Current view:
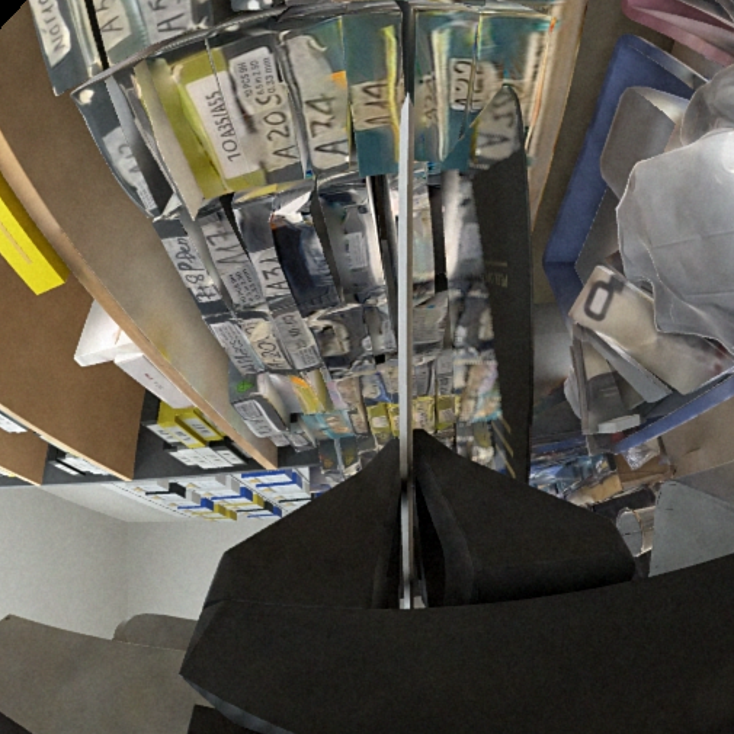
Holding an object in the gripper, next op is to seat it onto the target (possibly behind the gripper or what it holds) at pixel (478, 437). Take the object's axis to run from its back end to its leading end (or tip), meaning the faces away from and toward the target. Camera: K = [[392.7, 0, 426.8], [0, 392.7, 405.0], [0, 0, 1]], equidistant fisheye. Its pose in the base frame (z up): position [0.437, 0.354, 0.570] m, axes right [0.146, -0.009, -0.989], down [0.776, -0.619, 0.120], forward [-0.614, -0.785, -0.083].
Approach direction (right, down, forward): [0.99, -0.12, 0.08]

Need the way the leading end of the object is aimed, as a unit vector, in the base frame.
[0.09, -0.05, -0.99]

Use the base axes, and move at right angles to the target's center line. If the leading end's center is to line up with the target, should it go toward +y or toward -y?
+y
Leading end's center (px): [409, 464]
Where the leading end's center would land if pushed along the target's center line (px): [477, 455]
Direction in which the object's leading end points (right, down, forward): [1.00, -0.01, 0.07]

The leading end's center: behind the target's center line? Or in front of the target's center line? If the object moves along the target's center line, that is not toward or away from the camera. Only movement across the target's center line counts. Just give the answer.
Behind

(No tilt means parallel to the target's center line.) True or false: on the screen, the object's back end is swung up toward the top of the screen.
True

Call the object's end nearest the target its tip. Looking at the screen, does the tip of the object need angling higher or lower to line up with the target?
Higher

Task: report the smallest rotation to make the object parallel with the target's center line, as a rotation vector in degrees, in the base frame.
[3, 5, 0]
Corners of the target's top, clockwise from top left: [509, 68], [503, 696], [462, 553], [437, 165]

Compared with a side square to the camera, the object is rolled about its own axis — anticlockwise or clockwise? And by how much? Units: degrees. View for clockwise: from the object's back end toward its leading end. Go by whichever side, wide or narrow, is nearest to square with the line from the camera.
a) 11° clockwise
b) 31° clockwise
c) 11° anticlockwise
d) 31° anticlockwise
b
